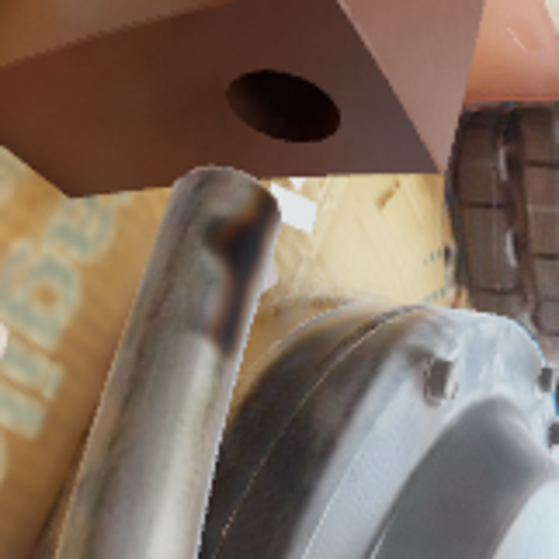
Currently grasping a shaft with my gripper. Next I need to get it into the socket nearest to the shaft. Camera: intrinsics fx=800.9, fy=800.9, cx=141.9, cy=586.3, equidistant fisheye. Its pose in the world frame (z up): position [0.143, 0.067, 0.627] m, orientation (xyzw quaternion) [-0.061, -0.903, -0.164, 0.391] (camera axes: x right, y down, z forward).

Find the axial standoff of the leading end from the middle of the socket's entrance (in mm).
16

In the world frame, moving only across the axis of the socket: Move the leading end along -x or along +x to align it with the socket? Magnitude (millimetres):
2 mm -x

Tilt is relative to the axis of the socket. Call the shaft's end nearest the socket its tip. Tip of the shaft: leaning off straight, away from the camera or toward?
Away

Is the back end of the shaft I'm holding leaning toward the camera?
Yes.

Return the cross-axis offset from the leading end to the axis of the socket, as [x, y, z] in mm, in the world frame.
[-1.9, 1.0, 1.6]

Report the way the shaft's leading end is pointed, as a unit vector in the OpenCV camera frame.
[0.24, -0.96, 0.18]

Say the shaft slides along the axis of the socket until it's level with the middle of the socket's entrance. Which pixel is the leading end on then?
(264, 99)

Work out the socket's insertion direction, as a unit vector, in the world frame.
[-0.46, -0.89, 0.00]

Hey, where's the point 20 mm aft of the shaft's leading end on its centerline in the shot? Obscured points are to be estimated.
(194, 325)

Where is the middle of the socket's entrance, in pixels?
(282, 108)

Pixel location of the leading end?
(228, 192)
